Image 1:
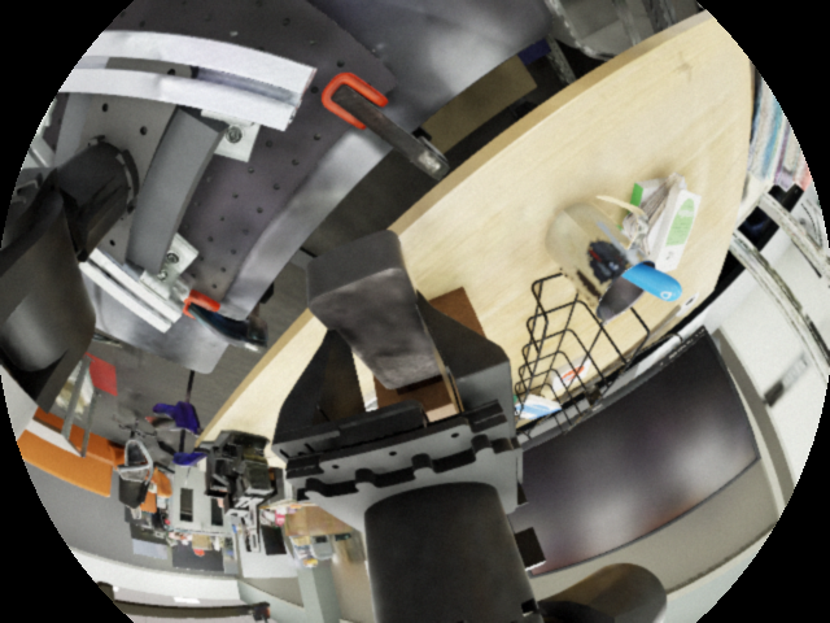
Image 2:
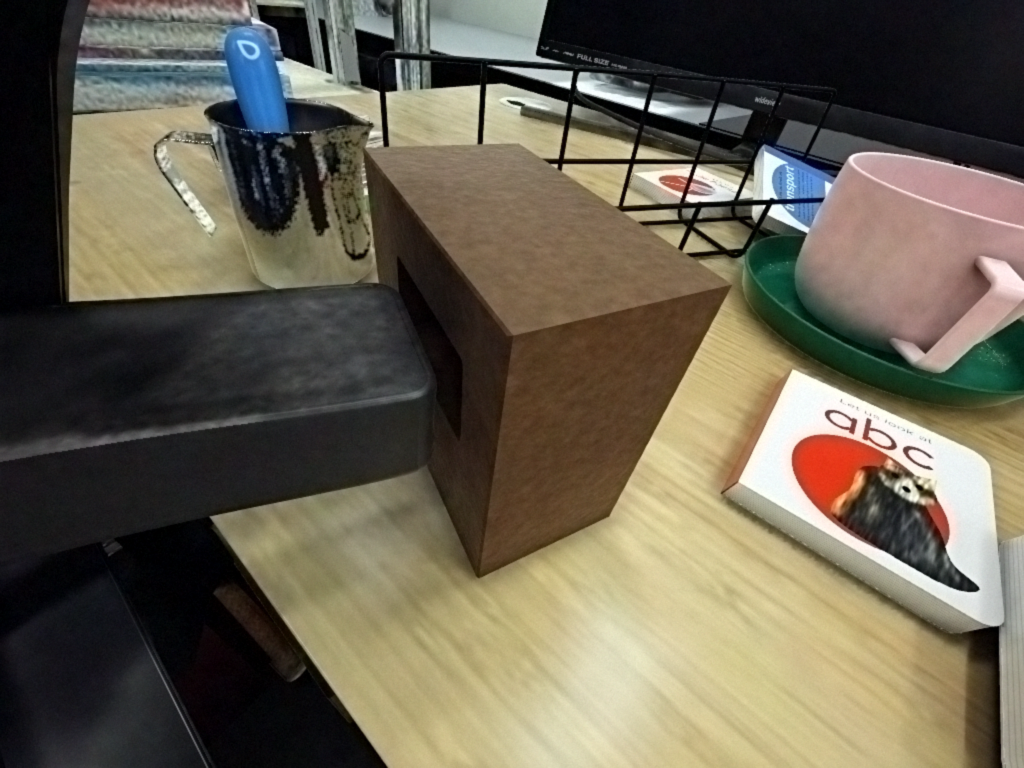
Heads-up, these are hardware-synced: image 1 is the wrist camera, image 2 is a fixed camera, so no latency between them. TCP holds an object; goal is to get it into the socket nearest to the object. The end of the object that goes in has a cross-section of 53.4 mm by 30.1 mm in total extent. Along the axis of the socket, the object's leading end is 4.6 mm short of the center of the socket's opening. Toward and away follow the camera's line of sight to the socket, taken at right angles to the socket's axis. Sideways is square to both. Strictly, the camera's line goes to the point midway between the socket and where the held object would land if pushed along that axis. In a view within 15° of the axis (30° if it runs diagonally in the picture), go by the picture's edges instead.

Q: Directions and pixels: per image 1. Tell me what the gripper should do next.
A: Swing the object's rear end 3 deg to the left and 5 deg away from the viewer, pivoting on its leading end. Move the object 4.7 mm to the right and 5.4 mm toward the viewer. Then guide it straight in.
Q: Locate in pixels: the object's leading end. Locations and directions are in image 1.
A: [414, 366]
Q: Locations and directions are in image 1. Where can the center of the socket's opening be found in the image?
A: [424, 369]
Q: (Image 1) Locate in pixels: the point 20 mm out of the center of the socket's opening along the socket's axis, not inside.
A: [416, 358]
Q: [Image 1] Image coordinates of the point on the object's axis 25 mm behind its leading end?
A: [406, 353]
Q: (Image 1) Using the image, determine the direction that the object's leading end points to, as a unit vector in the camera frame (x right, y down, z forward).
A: [0.24, 0.54, 0.81]
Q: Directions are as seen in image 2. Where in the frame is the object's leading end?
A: [418, 368]
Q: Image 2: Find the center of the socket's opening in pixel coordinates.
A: [425, 342]
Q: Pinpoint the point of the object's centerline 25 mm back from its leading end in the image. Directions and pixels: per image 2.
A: [325, 380]
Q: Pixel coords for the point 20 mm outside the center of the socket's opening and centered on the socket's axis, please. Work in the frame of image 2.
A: [357, 358]
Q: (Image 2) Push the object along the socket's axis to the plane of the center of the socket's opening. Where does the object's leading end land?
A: [433, 364]
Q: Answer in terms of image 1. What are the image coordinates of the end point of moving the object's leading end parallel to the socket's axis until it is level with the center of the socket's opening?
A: [416, 368]
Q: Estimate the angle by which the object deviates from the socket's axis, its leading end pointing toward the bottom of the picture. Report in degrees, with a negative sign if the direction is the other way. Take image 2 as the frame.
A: +6
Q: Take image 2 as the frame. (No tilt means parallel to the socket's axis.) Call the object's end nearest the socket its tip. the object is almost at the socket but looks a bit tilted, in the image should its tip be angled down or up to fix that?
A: its tip should be angled up.
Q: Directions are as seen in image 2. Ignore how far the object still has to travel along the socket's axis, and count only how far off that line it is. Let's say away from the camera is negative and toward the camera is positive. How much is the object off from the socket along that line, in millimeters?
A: +2.3 mm
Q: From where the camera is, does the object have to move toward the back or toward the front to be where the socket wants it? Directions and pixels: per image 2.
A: back
